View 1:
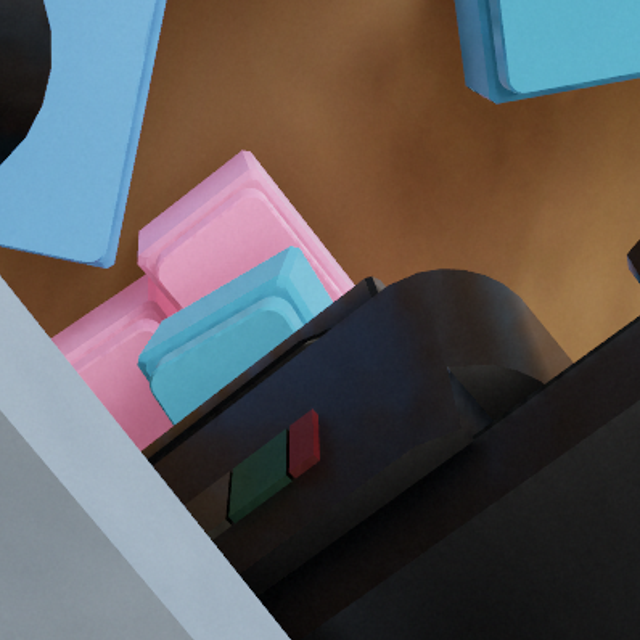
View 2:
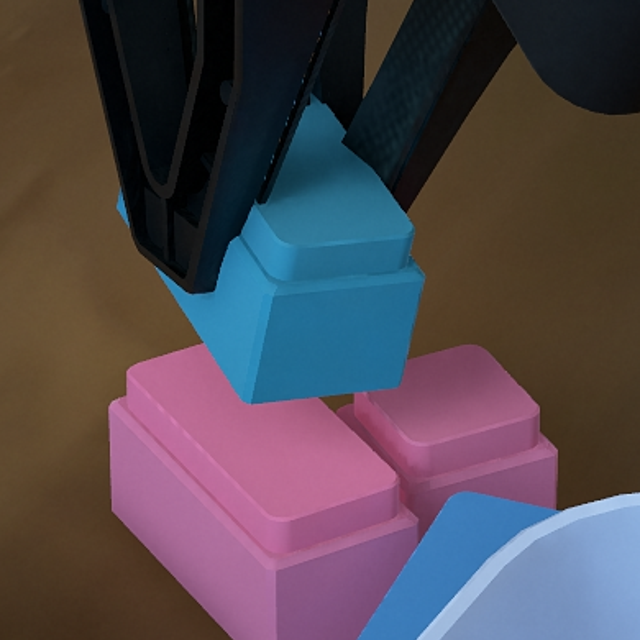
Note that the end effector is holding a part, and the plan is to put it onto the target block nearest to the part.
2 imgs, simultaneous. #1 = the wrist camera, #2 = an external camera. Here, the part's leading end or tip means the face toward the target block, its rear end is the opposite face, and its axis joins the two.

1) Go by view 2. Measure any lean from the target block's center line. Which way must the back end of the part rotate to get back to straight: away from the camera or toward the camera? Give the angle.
Away from the camera, 2°

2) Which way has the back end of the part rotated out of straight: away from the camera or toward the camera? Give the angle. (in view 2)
Toward the camera, 2°

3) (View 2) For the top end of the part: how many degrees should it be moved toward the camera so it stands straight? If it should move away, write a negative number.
-2°

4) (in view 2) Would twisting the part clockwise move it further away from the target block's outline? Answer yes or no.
Yes

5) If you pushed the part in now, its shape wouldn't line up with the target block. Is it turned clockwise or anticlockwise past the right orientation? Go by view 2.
It's turned clockwise past it.

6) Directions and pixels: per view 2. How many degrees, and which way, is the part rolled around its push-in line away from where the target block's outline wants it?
6° clockwise.

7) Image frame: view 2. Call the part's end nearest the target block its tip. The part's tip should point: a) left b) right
b

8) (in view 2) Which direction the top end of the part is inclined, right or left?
It is inclined to the right.

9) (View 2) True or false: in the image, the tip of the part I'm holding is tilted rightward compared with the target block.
False

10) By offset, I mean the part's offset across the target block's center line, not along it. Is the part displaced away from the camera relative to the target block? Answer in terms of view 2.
Yes
